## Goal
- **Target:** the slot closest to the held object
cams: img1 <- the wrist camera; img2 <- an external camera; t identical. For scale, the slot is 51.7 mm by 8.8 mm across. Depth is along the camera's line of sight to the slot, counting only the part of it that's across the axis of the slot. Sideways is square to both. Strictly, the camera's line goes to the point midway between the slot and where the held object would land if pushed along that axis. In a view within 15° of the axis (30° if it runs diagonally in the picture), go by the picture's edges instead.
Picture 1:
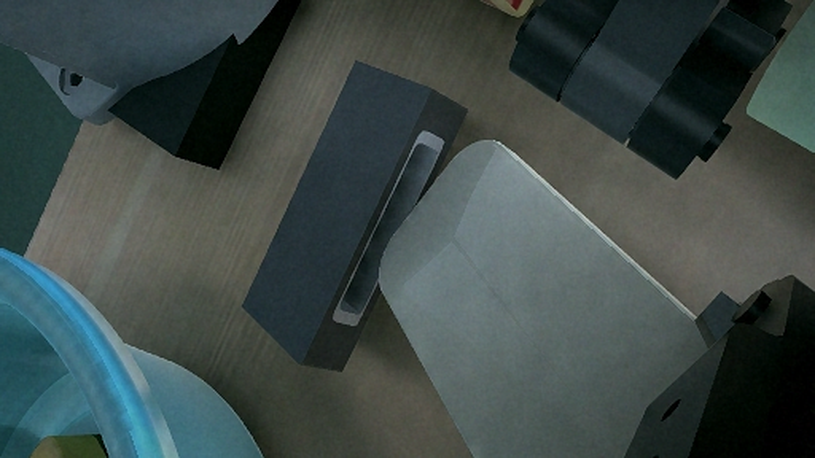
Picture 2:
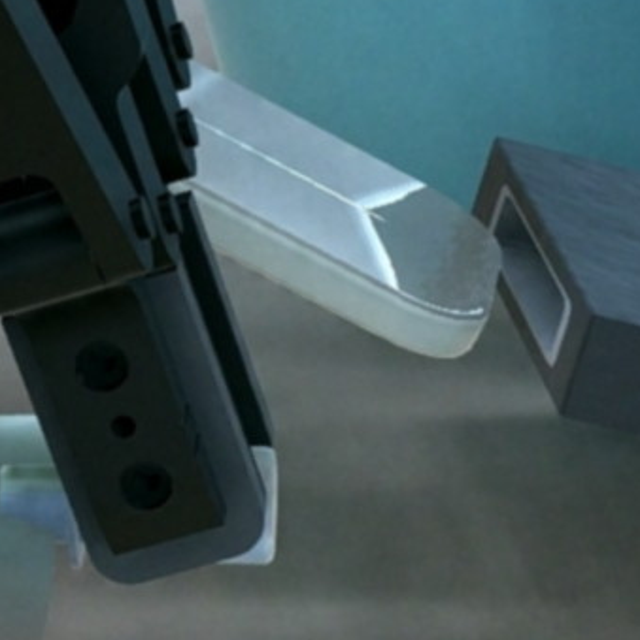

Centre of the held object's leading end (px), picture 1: (429, 202)
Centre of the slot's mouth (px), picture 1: (388, 230)
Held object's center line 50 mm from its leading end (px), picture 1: (510, 305)
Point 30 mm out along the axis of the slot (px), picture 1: (456, 273)
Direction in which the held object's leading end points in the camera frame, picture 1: [-0.33, -0.48, 0.81]
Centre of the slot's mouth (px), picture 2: (527, 271)
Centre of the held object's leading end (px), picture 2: (488, 301)
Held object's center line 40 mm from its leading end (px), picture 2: (246, 173)
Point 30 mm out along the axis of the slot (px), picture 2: (335, 225)
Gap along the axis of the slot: 7.6 mm
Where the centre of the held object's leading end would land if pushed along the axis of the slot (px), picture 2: (536, 313)
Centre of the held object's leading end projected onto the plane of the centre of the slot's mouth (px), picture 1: (413, 193)
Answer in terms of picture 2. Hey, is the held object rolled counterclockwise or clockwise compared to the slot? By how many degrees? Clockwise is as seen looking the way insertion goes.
Clockwise, 5 deg
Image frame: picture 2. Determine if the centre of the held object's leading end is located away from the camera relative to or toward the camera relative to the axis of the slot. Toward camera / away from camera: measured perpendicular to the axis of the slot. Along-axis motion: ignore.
Toward
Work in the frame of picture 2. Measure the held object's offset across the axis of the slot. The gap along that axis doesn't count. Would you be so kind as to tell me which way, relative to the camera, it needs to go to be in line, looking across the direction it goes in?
Away from the camera
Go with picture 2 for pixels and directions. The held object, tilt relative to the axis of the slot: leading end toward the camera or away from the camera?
Toward
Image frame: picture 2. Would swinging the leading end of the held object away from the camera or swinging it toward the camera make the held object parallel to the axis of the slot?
Away
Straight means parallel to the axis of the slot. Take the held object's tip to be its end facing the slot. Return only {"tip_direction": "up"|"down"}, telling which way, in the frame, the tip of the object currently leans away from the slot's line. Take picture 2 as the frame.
{"tip_direction": "down"}
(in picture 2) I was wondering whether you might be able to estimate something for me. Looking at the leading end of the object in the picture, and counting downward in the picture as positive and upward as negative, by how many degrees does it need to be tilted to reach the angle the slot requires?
-15°
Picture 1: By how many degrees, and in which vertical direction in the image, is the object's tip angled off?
14° up
